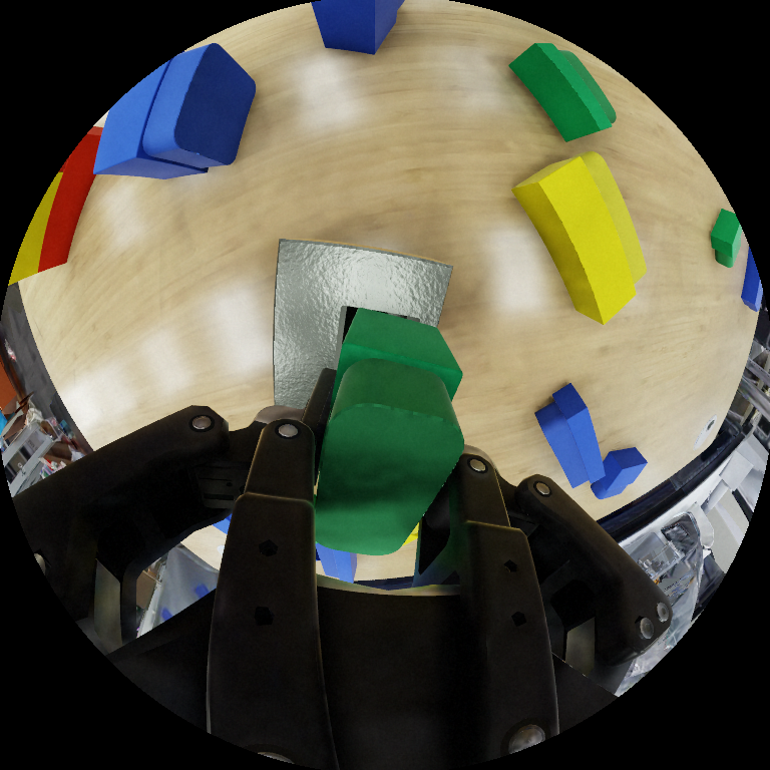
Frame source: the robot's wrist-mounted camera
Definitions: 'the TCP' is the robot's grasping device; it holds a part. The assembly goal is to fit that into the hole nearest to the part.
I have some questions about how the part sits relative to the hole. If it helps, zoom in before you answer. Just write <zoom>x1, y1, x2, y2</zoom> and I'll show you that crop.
<zoom>180, 230, 560, 610</zoom>
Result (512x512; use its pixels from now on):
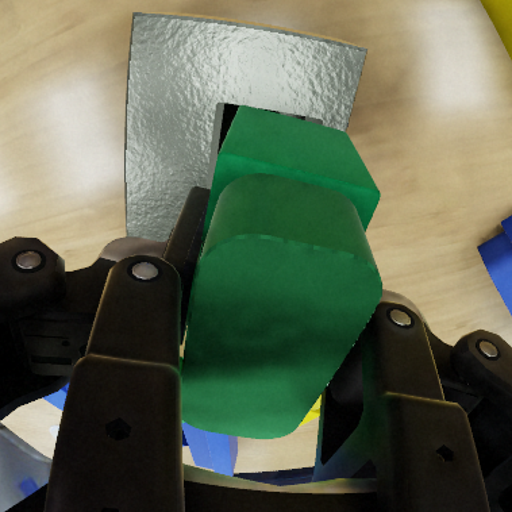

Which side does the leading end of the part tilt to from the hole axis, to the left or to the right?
Right

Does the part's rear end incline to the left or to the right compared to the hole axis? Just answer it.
Left

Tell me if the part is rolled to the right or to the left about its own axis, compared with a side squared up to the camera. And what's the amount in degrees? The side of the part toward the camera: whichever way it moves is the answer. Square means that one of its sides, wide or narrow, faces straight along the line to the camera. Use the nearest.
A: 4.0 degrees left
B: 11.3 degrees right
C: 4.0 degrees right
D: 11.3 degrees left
B

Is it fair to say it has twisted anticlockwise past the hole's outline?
No

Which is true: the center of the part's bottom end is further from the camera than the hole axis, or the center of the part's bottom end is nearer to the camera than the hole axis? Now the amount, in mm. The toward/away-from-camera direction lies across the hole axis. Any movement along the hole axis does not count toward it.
1.6 mm nearer

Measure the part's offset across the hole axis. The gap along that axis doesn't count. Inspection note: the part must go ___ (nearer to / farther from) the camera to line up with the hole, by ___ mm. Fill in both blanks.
Farther from, 1.6 mm
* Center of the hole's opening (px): (253, 203)
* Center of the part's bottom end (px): (267, 214)
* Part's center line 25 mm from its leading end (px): (264, 263)
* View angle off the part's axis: 30.1 degrees
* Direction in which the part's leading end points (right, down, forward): [0.01, -0.49, 0.87]

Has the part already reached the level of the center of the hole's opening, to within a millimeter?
No
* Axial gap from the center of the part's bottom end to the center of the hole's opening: 9.6 mm
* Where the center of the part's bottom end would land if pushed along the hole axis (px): (266, 199)
